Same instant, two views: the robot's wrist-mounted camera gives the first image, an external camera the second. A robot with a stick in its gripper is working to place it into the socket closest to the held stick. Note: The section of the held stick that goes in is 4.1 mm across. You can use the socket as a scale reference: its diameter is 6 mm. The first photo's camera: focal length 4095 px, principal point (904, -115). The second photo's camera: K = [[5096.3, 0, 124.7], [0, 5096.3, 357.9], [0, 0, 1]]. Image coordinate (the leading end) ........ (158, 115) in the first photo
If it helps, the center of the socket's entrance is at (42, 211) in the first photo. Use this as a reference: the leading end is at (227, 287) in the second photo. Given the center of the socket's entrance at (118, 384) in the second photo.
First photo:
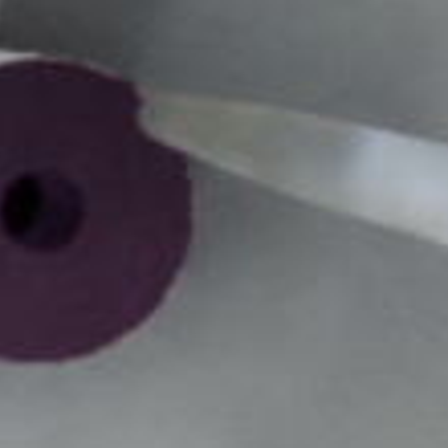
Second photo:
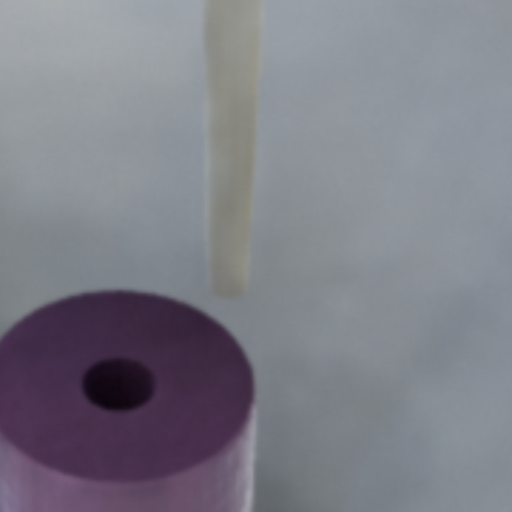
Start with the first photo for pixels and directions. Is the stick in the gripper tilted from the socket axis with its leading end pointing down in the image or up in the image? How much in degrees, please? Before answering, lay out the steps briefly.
Leading end at (158, 115)
50 mm back along its center line: (320, 159)
If it were straight, that would be at (325, 140)
The difference has a component of 18.6 px down in the image
At about 16.4 px/mm, that's 18.6 / 16.4 = 1.1 mm
Its tail end leans asin(1.1 / 50) = 1° that way, so its leading end points up in the image
So: 1° up

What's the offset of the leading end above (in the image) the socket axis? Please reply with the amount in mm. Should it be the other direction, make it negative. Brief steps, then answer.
Leading end at (158, 115), socket at (42, 211)
Gap along the axis ≈ 6.3 mm
Pushed straight in, it lands at (141, 112)
Its miss has a component of 96.4 px up in the image
Scale that way ≈ 13.63 px/mm
Offset = 96.4 / 13.63 = 7.1 mm
So: 7.1

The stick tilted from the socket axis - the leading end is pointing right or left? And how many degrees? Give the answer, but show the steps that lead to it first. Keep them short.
Leading end at (158, 115)
50 mm back along its center line: (320, 159)
If it were straight, that would be at (325, 140)
The difference has a component of 5.7 px left
At about 16.07 px/mm, that's 5.7 / 16.07 = 0.4 mm
Its tail end leans asin(0.4 / 50) = 0° that way
So: 0°

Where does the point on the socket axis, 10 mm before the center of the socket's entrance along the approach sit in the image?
(67, 218)

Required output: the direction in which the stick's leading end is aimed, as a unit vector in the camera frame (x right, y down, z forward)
[-0.37, 0.00, 0.93]

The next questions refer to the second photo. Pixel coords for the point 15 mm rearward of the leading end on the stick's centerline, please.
(230, 155)

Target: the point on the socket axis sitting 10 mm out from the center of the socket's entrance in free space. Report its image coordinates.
(120, 297)

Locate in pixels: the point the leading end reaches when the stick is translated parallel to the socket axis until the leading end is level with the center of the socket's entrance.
(225, 342)

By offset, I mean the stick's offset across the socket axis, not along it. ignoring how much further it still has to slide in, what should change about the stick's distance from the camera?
make it closer

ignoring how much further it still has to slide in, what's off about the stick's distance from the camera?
it's too far
